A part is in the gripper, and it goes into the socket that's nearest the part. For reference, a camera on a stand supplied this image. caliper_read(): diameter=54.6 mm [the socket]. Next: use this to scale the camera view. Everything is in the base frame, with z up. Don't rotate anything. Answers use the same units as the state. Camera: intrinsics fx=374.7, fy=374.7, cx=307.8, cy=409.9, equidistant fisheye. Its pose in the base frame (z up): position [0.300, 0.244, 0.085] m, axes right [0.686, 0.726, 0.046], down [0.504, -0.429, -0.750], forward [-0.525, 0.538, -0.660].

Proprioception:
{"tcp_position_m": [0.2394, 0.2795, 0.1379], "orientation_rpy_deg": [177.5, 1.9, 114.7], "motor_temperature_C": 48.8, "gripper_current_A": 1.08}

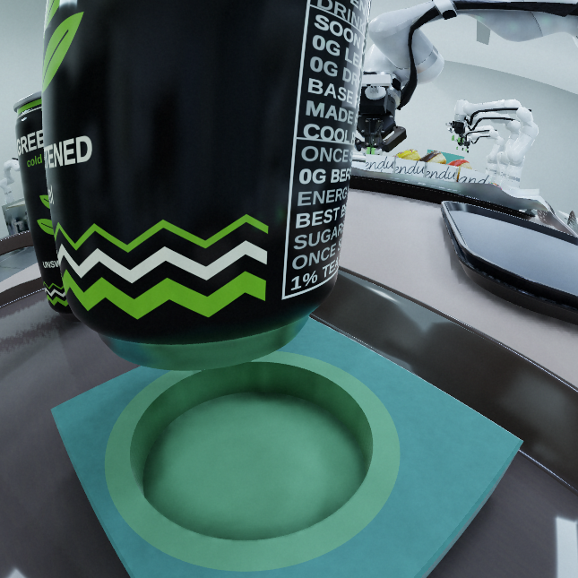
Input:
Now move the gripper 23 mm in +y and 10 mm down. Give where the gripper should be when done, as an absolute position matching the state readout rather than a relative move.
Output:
[0.2394, 0.3025, 0.1279]
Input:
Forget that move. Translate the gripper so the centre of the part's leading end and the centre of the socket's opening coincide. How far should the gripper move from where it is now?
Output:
[0.0138, 0.0005, -0.0240]
